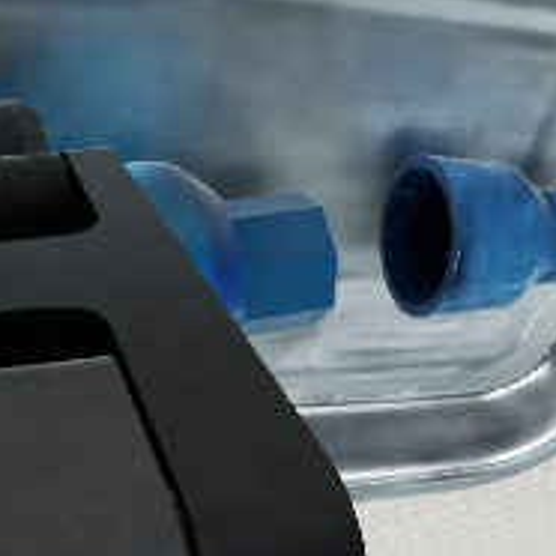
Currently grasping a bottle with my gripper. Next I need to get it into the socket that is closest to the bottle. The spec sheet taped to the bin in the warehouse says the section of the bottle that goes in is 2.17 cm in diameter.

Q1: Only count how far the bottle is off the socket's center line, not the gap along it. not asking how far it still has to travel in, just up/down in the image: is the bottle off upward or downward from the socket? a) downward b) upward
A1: a

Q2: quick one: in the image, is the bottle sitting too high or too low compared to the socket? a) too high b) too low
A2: b

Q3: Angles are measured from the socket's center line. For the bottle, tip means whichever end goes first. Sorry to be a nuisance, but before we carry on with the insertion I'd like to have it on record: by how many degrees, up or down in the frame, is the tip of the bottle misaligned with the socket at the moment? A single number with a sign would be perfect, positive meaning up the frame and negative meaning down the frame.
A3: +9°

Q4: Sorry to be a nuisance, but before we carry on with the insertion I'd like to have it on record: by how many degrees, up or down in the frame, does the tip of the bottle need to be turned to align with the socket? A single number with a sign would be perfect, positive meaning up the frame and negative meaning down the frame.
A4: -9°

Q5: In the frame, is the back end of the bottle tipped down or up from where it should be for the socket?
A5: down

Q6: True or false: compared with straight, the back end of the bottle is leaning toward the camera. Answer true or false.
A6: true

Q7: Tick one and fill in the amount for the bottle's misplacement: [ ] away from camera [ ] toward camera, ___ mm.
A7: Away from camera, 4 mm
